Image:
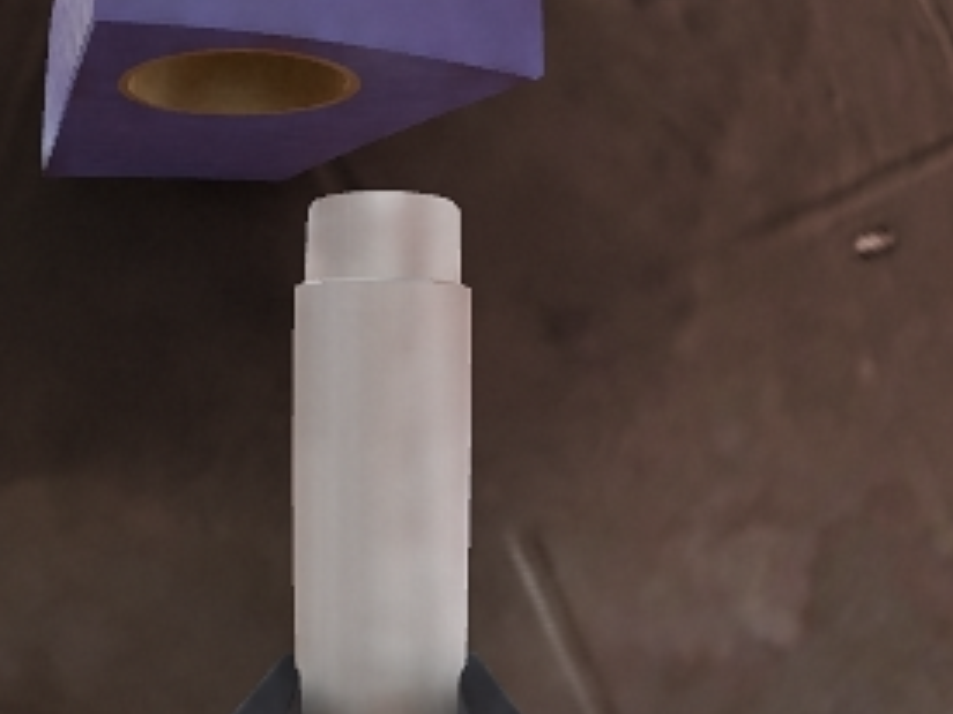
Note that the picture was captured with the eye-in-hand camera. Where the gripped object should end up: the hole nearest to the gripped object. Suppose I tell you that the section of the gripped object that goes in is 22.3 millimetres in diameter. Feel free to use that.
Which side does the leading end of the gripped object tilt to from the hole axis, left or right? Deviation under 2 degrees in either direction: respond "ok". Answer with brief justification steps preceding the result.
Leading end at (384, 205)
50 mm back along its center line: (380, 593)
If it were straight, that would be at (383, 587)
The difference has a component of 4.0 px left
At about 7.51 px/mm, that's 4.0 / 7.51 = 0.5 mm
Its tail end leans asin(0.5 / 50) = 1° that way, so its leading end points right
=> ok
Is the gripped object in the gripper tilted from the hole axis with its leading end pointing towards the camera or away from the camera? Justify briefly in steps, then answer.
If it were straight, the gripped object would be seen about 82° from end-on
It's seen about 80° from end-on
Its tail end leans 82 - 80 = 2° towards the camera, so its leading end points away from the camera
=> away
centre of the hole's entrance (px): (238, 86)
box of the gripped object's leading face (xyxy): [308, 190, 460, 217]
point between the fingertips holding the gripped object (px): (381, 685)
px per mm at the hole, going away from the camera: 2.2
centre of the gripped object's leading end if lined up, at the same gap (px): (236, 205)
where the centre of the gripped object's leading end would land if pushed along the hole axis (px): (385, 86)
